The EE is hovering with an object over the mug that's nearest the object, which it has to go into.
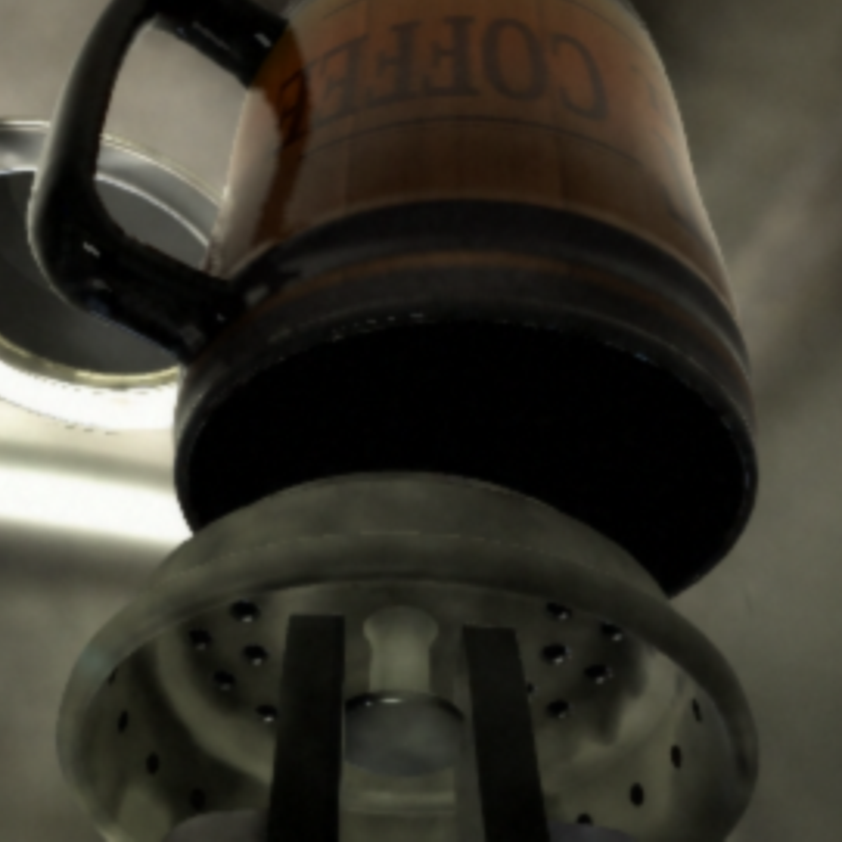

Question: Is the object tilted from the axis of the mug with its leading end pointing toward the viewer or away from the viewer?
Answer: Away

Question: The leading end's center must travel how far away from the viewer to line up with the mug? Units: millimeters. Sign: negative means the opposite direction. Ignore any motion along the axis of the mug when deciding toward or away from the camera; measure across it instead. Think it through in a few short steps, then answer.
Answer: Leading end at (401, 628), mug at (460, 516)
Gap along the axis ≈ 15.7 mm
Pushed straight in, it lands at (404, 531)
Its miss has a component of 15.4 px away from the viewer
Scale that way ≈ 3.65 px/mm
Offset = 15.4 / 3.65 = 4.2 mm
Answer: -4.2

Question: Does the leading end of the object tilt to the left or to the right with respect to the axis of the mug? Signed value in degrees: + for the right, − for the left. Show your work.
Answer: Leading end at (401, 628)
20 mm back along its center line: (400, 765)
If it were straight, that would be at (398, 778)
The difference has a component of 2.6 px to the right
At about 8.1 px/mm, that's 2.6 / 8.1 = 0.3 mm
Its rear end leans asin(0.3 / 20) = 1° that way, so its leading end points to the left
Answer: -1

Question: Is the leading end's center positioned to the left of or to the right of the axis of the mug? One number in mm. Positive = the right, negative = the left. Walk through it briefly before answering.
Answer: Leading end at (401, 628), mug at (460, 516)
Gap along the axis ≈ 15.7 mm
Pushed straight in, it lands at (404, 531)
Its miss has a component of 55.8 px to the left
Scale that way ≈ 6.69 px/mm
Offset = 55.8 / 6.69 = 8.3 mm
Answer: -8.3
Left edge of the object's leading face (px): (178, 625)
